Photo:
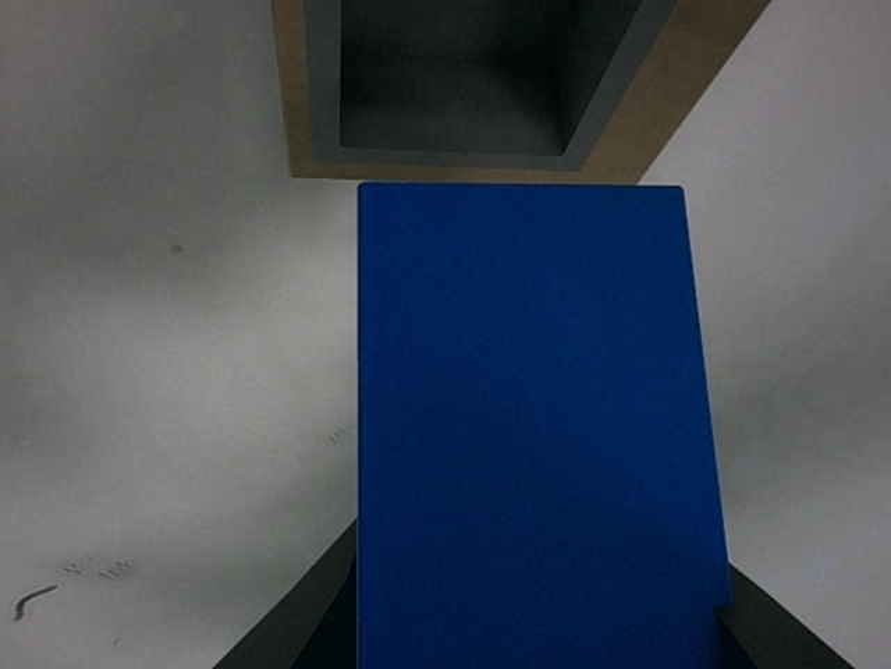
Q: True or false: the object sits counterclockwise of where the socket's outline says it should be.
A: True.
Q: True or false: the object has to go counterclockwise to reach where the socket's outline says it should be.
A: False.
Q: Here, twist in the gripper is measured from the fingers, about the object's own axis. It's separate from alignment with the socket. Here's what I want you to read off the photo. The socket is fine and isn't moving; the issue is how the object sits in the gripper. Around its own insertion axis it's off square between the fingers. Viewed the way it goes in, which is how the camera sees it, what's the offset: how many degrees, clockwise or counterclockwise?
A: 10.5 degrees clockwise
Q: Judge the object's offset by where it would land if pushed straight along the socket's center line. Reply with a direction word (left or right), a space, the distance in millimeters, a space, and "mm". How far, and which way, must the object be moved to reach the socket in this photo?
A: left 3 mm
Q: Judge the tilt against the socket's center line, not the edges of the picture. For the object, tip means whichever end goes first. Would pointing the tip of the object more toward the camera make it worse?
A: Yes
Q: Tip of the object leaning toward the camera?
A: Yes
